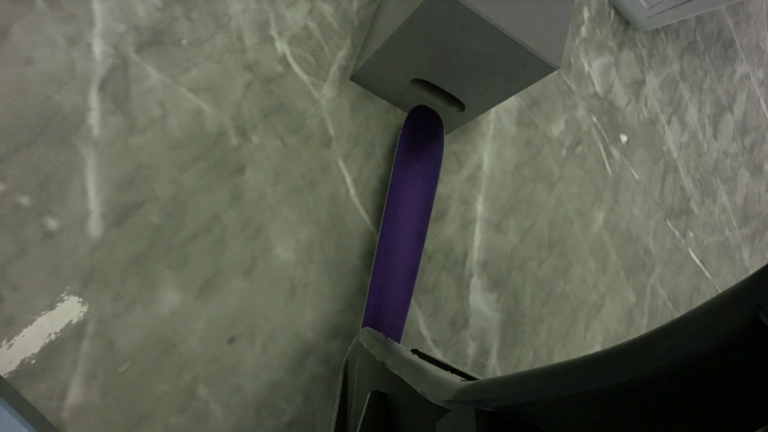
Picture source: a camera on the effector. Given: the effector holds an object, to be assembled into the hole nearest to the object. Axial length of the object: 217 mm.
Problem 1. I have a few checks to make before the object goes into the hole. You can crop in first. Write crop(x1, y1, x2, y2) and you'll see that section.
crop(310, 10, 560, 260)
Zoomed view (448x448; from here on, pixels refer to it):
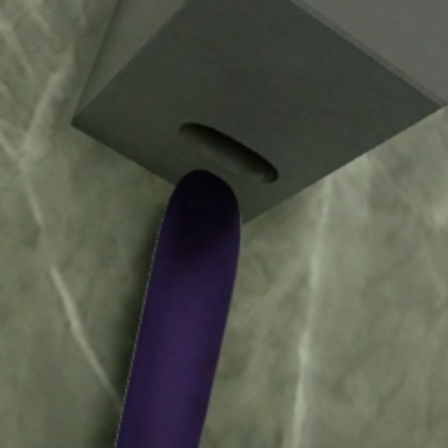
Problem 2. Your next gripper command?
Swing the object's rear end 4° left and 6° away from the camera, pivoting on its leading end. Shift the object 2.6 mm toward the camera. Then push it straight in.
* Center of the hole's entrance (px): [229, 153]
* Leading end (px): [213, 177]
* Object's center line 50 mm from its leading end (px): [163, 402]
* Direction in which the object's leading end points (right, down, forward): [0.21, -0.87, 0.45]
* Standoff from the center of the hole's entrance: 4.6 mm
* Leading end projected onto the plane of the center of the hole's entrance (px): [219, 158]
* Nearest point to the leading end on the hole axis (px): [223, 172]
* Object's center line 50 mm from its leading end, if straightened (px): [141, 407]
